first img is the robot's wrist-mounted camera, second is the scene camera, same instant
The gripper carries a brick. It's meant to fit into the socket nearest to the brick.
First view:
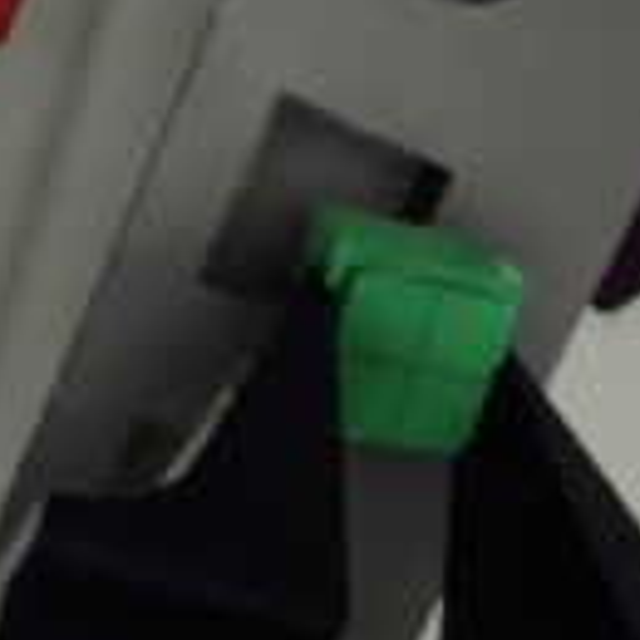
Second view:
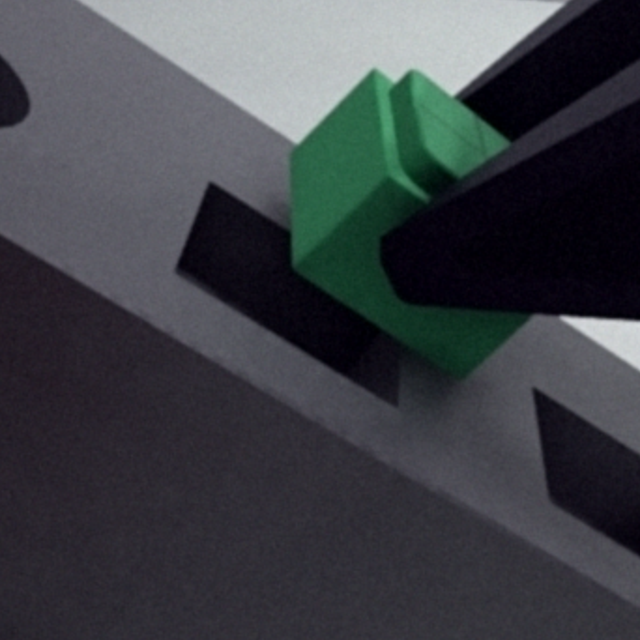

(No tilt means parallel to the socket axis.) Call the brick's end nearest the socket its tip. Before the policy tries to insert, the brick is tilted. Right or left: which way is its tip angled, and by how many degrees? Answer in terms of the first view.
Right, 8 degrees
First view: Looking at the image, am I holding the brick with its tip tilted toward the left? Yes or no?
No
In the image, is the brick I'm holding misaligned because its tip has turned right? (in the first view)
Yes
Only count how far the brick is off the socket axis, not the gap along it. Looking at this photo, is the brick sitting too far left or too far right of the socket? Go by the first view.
It's sitting too far right.
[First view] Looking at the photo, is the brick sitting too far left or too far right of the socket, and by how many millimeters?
Too far right, 7.7 mm
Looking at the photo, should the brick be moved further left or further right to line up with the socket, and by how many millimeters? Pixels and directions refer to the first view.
Further left, 7.7 mm
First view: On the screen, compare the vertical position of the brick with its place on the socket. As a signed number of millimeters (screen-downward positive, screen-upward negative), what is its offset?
+14.6 mm
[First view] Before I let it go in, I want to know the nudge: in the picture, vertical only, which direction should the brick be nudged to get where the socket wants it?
Up
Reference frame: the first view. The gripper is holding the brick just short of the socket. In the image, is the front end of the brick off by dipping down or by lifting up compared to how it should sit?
up
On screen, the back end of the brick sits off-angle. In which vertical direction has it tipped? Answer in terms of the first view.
Down
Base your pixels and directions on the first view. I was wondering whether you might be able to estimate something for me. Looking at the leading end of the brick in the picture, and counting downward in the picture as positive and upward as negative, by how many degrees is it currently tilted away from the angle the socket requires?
-4°
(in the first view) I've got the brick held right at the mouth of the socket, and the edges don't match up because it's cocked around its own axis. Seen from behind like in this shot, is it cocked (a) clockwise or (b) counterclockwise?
b
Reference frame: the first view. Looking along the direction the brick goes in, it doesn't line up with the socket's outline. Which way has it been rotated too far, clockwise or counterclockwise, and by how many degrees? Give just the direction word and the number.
counterclockwise 11
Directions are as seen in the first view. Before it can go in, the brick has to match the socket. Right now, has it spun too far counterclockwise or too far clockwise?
counterclockwise
